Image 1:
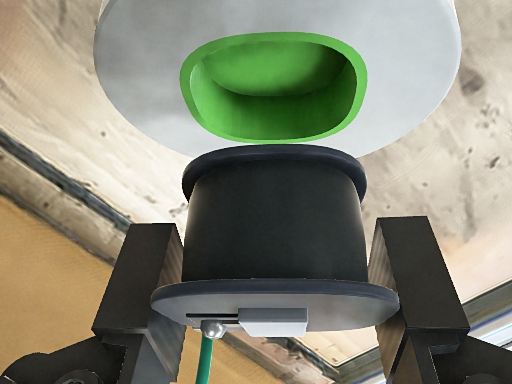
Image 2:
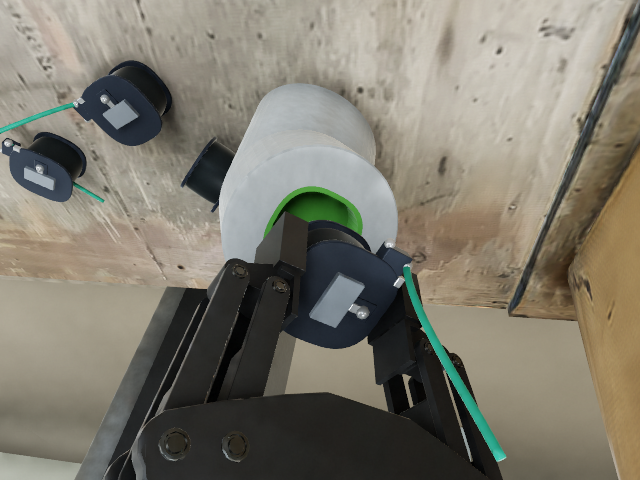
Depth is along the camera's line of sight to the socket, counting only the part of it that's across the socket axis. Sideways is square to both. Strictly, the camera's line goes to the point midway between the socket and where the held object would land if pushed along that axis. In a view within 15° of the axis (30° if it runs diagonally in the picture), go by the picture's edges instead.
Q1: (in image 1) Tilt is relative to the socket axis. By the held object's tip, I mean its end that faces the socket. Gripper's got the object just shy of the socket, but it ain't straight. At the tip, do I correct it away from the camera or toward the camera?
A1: Toward

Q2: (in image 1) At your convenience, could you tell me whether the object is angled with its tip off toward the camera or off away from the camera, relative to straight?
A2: Away

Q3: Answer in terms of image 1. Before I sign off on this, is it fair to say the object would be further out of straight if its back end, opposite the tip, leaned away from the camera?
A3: No

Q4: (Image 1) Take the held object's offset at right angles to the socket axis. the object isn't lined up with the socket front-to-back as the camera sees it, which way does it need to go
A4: back, away from the camera

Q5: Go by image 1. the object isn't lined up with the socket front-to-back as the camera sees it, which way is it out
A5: forward, toward the camera

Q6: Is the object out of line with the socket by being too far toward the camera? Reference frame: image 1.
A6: Yes
